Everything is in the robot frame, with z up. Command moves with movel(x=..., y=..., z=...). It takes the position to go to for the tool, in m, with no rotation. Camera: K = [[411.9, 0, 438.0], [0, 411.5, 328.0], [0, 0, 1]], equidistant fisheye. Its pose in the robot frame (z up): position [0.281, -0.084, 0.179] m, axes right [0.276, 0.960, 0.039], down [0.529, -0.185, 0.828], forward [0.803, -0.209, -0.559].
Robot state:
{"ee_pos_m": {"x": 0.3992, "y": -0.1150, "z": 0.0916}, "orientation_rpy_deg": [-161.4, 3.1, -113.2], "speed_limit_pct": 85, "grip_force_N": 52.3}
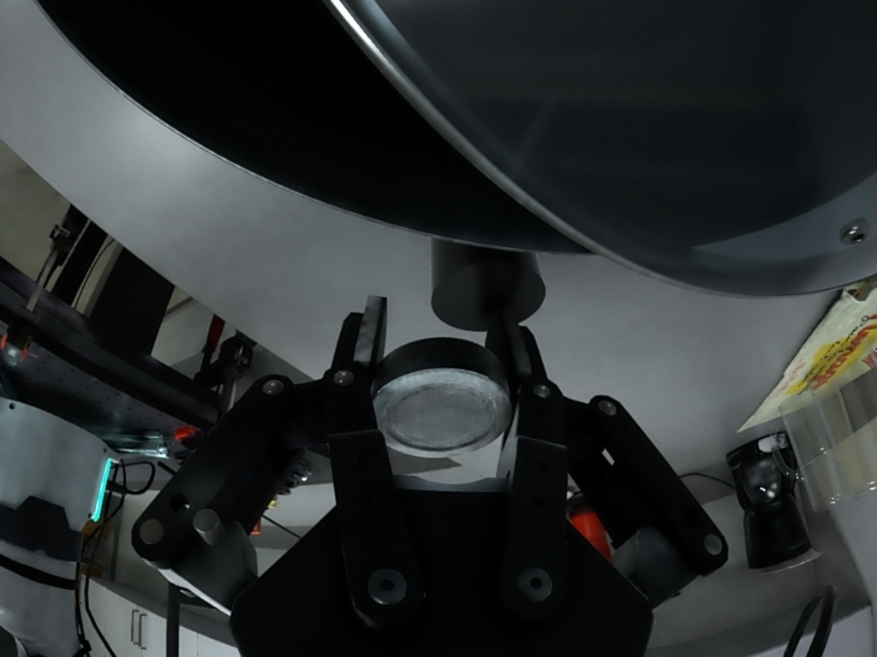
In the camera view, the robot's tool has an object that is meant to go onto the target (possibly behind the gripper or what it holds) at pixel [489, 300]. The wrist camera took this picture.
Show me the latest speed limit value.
85%
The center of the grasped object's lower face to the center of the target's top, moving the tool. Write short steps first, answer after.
Now at {"x": 0.3992, "y": -0.1150, "z": 0.0916}
Move by {"x": 0.0066, "y": 0.0178, "z": -0.0334}
x: 0.3992 + 0.0066 = 0.4058
y: -0.1150 + 0.0178 = -0.0972
z: 0.0916 - 0.0334 = 0.0582
Answer: movel(x=0.4058, y=-0.0972, z=0.0582)
